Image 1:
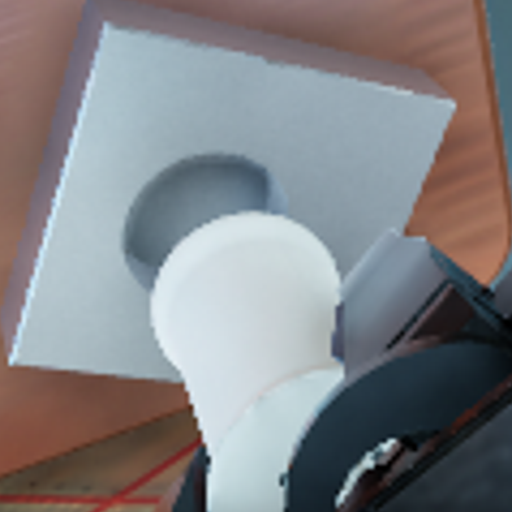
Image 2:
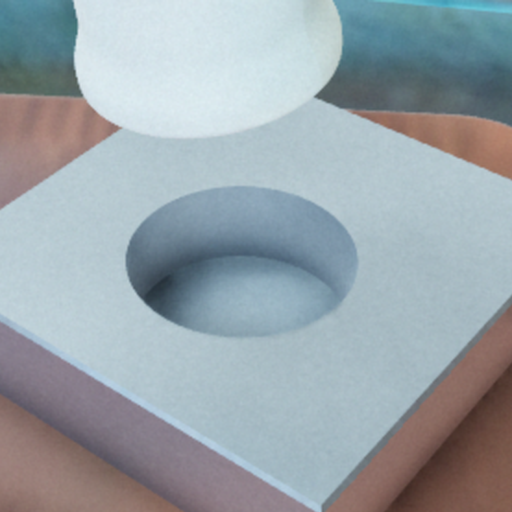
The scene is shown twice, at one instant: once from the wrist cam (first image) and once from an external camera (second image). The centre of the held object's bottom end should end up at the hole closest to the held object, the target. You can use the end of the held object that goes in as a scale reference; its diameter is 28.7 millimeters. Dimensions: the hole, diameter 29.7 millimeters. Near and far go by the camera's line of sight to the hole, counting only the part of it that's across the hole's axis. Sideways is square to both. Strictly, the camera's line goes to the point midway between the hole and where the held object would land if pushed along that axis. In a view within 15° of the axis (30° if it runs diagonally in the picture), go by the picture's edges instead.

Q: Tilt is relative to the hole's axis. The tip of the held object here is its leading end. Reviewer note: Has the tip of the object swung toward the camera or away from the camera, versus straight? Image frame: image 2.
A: The tip has swung 2° away from the camera.

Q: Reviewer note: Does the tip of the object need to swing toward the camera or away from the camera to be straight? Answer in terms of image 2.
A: The tip needs to swing 2° toward the camera.

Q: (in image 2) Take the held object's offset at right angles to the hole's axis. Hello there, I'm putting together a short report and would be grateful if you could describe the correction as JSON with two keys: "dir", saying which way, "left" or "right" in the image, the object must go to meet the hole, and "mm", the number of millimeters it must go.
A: {"dir": "right", "mm": 4}

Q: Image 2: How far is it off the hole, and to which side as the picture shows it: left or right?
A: 4 mm to the left

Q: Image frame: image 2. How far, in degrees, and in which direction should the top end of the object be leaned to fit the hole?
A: 7° to the right

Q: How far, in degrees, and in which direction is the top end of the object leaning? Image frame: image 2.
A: 7° to the left
